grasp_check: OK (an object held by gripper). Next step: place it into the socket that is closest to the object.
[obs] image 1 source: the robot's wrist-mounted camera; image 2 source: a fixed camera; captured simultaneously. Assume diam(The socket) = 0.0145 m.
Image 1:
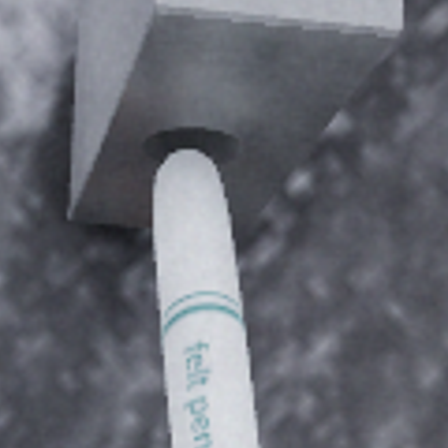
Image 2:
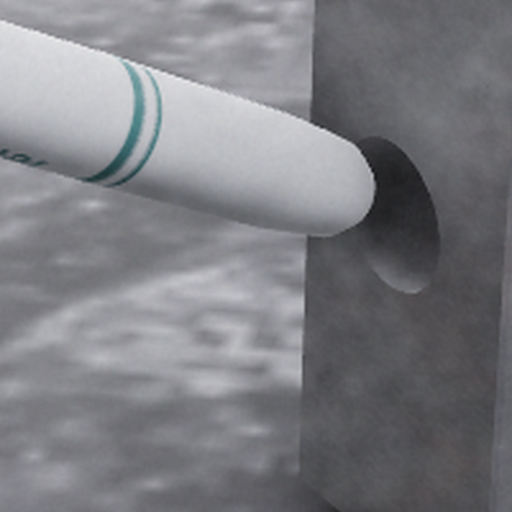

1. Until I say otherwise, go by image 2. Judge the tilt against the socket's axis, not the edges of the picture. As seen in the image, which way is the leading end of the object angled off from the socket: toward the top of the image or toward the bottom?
bottom
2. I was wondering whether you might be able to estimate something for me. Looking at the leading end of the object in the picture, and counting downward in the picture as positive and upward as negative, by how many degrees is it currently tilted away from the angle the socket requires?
+23.7°
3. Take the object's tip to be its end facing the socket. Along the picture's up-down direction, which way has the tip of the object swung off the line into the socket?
Downward
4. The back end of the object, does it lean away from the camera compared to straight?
No
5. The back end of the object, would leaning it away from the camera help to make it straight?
Yes
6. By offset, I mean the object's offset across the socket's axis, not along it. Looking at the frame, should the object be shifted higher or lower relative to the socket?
Lower
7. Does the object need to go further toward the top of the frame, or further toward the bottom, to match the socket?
Further toward the bottom
